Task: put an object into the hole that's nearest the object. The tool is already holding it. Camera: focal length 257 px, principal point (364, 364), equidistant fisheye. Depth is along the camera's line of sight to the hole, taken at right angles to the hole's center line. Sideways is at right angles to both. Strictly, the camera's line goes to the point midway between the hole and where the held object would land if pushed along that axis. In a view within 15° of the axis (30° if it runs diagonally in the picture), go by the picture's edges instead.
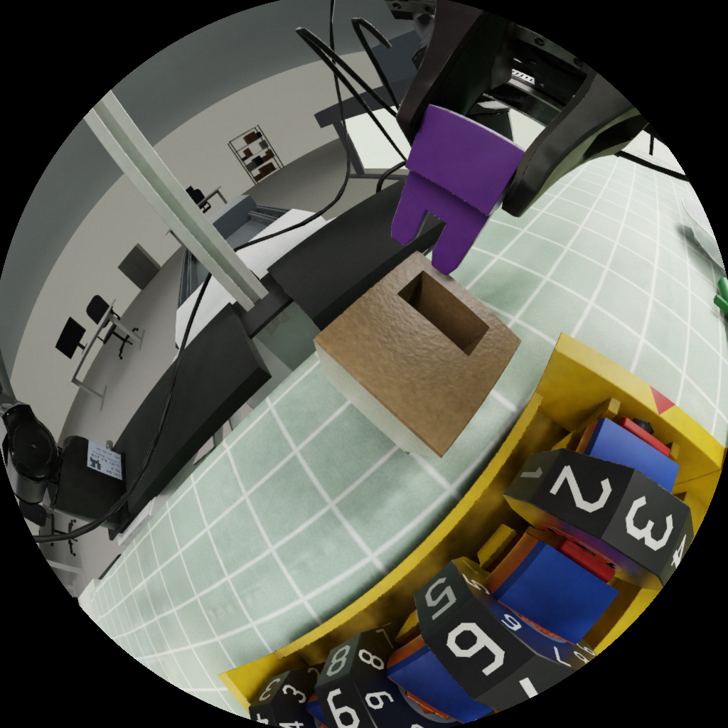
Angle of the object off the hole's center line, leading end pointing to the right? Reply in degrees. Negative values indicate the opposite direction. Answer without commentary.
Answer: -3

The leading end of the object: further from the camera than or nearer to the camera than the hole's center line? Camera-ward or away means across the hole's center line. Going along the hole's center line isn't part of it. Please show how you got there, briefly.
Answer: Leading end at (419, 254), hole at (445, 310)
Gap along the axis ≈ 3.1 mm
Pushed straight in, it lands at (417, 259)
Its miss has a component of 31.3 px further from the camera
Scale that way ≈ 2.31 px/mm
Offset = 31.3 / 2.31 = 13.5 mm
=> further

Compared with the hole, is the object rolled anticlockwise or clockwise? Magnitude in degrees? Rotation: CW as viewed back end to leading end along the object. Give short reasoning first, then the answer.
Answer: Across its leading end, its midline runs from (392, 235) to (448, 275)
Matched to the hole, that would run from (392, 235) to (448, 276)
So it's rolled about 1° anticlockwise
=> anticlockwise, 1°

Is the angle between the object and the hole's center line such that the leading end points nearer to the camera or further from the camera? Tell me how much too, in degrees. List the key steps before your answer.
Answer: Leading end at (419, 254)
30 mm back along its center line: (457, 177)
If it were straight, that would be at (446, 182)
The difference has a component of 10.3 px further from the camera
At about 1.69 px/mm, that's 10.3 / 1.69 = 6.1 mm
Its back end leans asin(6.1 / 30) = 12° that way, so its leading end points nearer to the camera
=> nearer, 12°

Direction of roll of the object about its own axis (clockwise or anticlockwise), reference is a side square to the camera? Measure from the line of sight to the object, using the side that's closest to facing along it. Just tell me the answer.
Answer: clockwise

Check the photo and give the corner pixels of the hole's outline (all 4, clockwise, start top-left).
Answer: (396, 293), (423, 270), (489, 327), (468, 356)

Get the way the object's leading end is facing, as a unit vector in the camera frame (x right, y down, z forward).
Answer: [-0.20, 0.42, 0.88]

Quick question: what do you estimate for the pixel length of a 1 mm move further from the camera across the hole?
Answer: 2.6

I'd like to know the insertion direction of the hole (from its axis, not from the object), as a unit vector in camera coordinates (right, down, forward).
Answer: [-0.06, 0.28, 0.96]

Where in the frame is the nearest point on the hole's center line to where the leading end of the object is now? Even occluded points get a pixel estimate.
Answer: (448, 305)

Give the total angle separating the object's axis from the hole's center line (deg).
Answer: 12°

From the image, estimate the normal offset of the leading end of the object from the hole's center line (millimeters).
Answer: 20.8 mm
